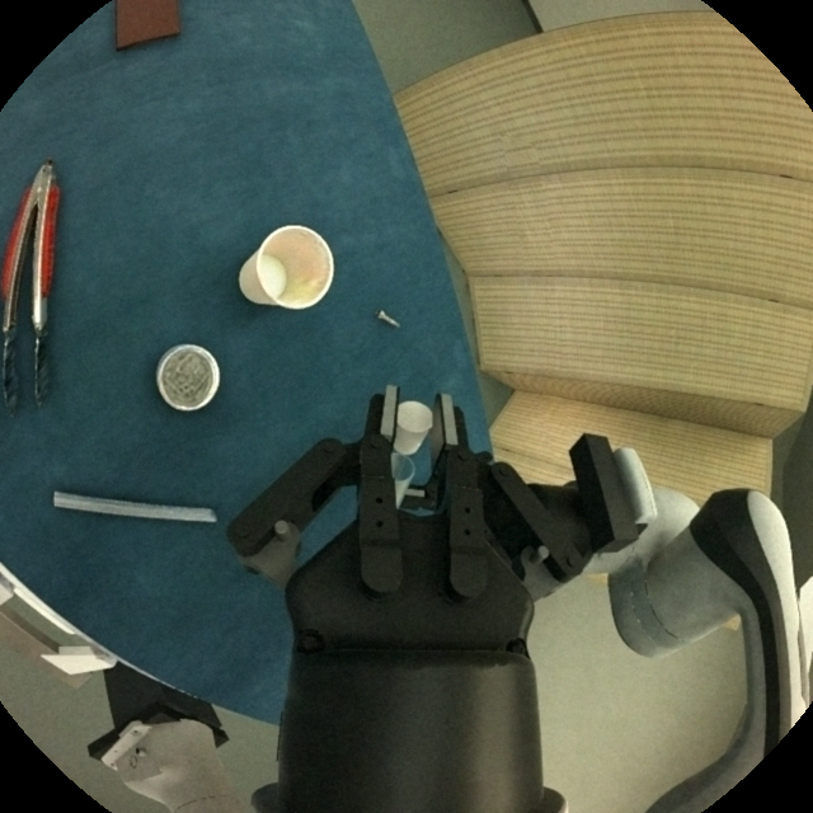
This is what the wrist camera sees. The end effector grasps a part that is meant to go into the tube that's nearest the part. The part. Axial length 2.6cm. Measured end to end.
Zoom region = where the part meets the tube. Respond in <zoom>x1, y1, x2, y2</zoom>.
<zoom>350, 390, 480, 520</zoom>
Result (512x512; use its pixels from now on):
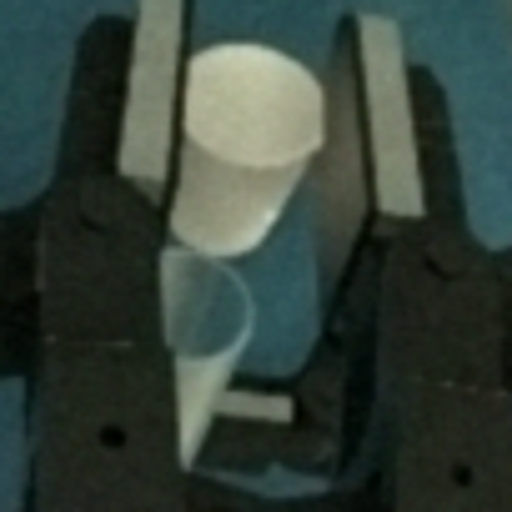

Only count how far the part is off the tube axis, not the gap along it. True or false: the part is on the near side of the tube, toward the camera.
False
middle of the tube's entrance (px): (186, 303)
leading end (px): (215, 214)
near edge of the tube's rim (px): (168, 352)
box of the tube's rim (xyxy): [125, 253, 245, 355]
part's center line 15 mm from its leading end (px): (235, 152)
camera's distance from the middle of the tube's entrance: 20.8 cm
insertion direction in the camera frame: [-0.21, 0.66, 0.72]
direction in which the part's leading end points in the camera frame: [-0.18, 0.65, 0.74]
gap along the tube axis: 15.1 mm
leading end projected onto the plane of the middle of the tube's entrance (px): (196, 270)
